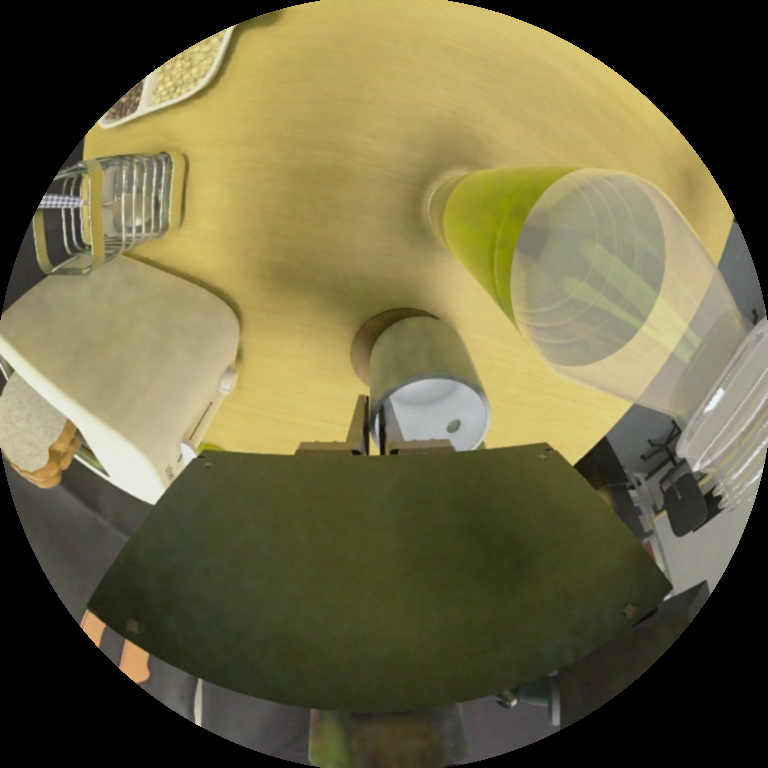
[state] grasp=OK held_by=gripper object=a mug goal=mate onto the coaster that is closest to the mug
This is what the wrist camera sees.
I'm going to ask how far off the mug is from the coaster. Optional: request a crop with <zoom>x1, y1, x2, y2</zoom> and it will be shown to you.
<zoom>290, 280, 560, 550</zoom>
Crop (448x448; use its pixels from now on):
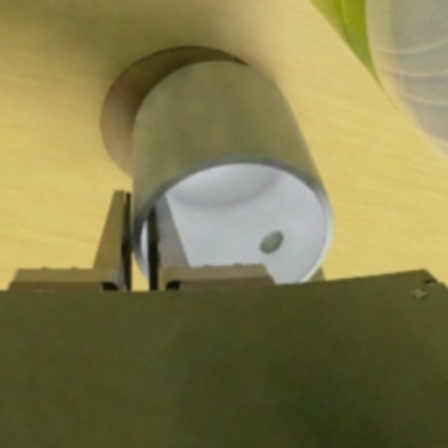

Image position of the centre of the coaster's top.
[189, 129]

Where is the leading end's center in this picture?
[215, 138]

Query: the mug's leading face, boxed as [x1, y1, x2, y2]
[134, 60, 294, 204]

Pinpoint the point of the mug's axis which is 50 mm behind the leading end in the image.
[225, 188]

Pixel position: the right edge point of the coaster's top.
[277, 117]

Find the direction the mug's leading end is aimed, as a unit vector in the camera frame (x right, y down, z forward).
[0.03, -0.52, 0.85]

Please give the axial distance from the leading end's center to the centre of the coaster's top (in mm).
12 mm

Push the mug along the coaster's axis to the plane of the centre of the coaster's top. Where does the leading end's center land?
[213, 125]

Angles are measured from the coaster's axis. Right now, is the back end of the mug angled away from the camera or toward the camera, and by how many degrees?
Toward the camera, 10 degrees

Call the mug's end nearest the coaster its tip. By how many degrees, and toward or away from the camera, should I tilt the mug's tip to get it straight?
10 degrees, toward the camera.

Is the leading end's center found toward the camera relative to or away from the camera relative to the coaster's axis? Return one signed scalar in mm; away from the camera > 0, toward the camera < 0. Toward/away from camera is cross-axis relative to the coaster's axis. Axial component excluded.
0

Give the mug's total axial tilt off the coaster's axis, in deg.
10°
